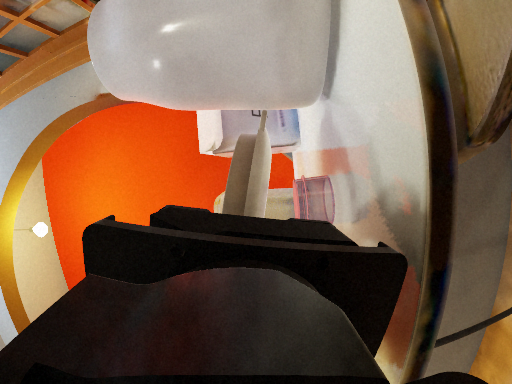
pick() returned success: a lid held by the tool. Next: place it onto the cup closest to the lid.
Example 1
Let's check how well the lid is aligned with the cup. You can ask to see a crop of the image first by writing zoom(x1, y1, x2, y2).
zoom(120, 110, 340, 330)
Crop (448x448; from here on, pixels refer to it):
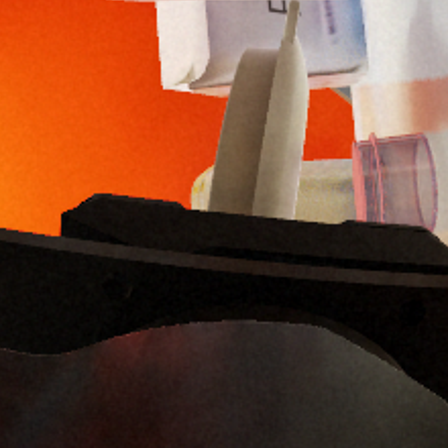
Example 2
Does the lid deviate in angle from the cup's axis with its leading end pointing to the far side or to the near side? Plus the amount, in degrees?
Far side, 5°
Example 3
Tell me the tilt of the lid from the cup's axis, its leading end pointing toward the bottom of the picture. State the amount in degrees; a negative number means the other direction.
13
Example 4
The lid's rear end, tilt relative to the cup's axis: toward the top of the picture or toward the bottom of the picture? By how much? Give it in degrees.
Up, 13°
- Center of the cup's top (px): (357, 189)
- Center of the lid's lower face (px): (290, 207)
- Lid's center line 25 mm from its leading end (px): (230, 198)
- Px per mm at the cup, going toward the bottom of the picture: 2.4
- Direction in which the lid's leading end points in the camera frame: [0.99, 0.15, -0.01]
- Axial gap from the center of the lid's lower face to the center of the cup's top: 28.1 mm
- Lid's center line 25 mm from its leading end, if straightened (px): (230, 212)
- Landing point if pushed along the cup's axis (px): (358, 201)
